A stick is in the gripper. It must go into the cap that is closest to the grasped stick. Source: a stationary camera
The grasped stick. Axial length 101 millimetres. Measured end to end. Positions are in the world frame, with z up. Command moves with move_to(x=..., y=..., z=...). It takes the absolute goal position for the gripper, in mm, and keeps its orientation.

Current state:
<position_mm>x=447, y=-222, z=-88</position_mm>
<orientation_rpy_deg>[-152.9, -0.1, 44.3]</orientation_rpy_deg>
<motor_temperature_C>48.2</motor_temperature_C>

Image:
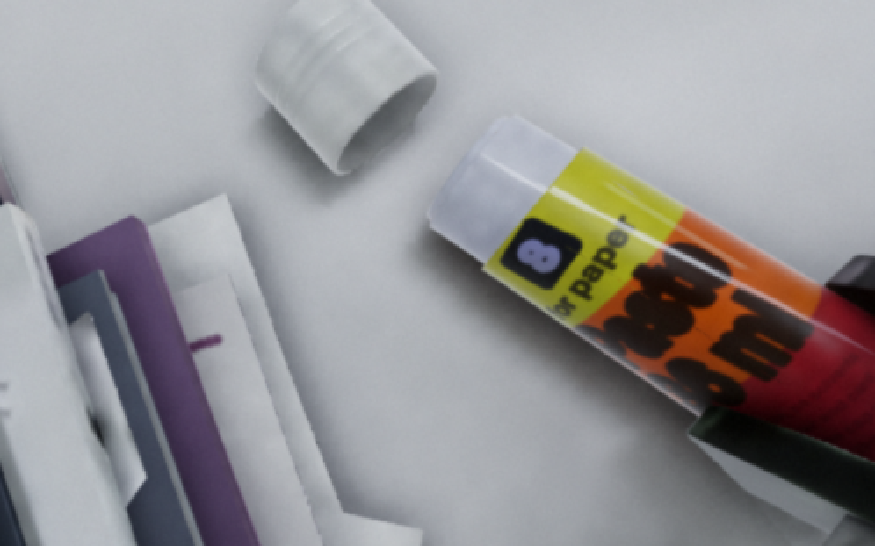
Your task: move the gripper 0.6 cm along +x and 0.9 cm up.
move_to(x=453, y=-222, z=-79)
